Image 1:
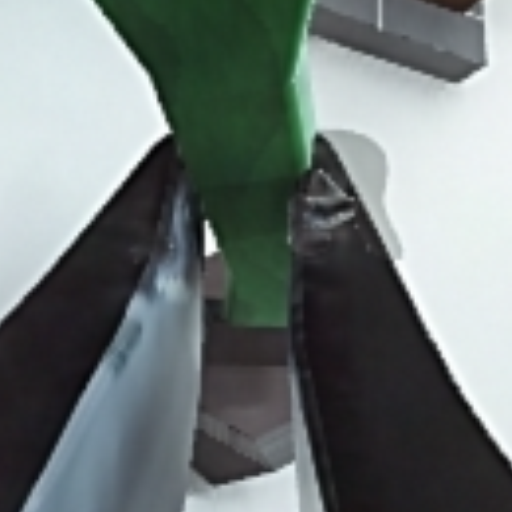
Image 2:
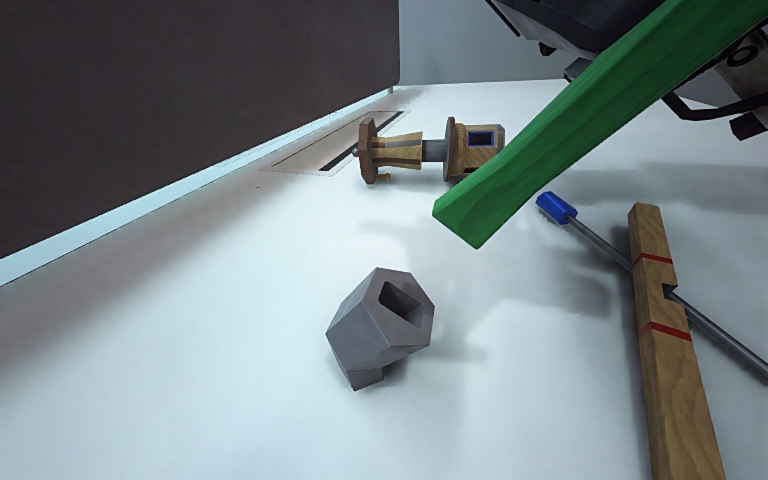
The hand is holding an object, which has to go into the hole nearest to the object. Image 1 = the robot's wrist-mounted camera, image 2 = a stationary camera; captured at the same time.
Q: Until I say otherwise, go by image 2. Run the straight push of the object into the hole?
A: Not yet. Shift the object 8.4 mm down in the image. Then push it straight in.
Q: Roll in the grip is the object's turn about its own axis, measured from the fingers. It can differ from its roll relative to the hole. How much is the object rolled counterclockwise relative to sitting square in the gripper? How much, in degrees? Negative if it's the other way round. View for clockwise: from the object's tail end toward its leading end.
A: -0.8
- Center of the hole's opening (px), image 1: (256, 332)
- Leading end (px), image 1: (293, 296)
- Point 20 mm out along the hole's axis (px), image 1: (241, 293)
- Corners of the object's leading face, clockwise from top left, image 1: (227, 261), (363, 264), (362, 330), (223, 326)
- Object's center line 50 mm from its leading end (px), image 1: (248, 132)
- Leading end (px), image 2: (454, 226)
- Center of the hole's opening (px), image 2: (402, 303)
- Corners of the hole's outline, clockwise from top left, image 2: (385, 279), (424, 305), (420, 329), (377, 301)
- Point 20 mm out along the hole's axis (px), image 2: (441, 276)
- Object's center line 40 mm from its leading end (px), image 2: (635, 69)
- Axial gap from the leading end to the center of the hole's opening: 33.0 mm
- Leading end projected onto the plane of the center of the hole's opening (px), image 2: (387, 284)
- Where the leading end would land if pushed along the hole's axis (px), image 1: (310, 359)
